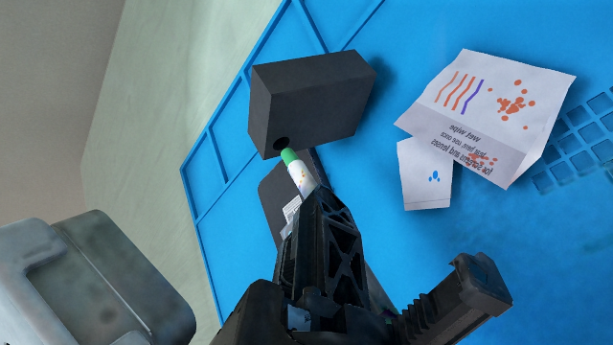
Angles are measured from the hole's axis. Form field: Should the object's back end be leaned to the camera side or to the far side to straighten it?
The back end should be leaned 7.6° to the far side.
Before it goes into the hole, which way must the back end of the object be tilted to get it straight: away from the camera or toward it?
The back end must be tilted 7.6° away from the camera.
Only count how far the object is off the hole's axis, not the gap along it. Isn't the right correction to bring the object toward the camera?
No
